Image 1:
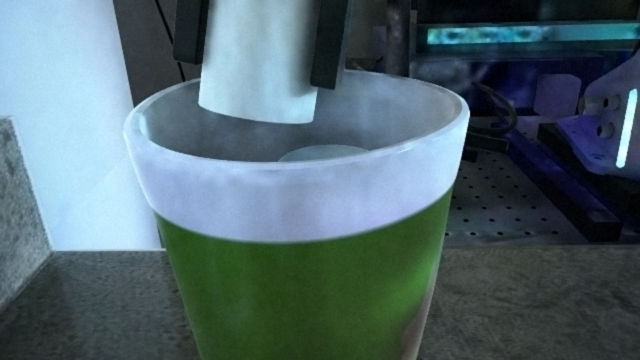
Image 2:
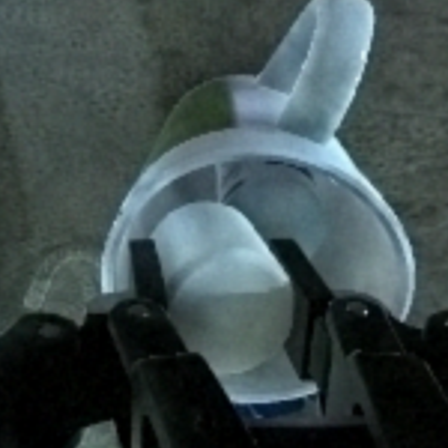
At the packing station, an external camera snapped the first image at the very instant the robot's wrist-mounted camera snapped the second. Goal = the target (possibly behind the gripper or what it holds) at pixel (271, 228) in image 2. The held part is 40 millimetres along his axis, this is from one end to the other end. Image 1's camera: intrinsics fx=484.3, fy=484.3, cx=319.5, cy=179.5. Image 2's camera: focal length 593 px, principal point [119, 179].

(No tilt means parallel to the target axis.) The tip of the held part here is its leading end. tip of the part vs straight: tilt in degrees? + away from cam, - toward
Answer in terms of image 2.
+10°

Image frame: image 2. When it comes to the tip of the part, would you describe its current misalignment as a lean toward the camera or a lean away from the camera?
Away

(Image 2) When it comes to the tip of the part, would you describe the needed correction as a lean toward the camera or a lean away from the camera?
Toward

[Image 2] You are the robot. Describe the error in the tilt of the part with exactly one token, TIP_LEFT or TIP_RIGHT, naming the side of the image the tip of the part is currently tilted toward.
TIP_LEFT

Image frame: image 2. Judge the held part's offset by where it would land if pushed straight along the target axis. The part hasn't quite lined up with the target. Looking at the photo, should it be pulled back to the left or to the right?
It should be pulled back to the right.

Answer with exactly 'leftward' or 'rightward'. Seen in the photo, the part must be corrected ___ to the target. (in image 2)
rightward

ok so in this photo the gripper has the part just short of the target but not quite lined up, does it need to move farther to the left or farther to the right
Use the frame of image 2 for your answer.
farther to the right
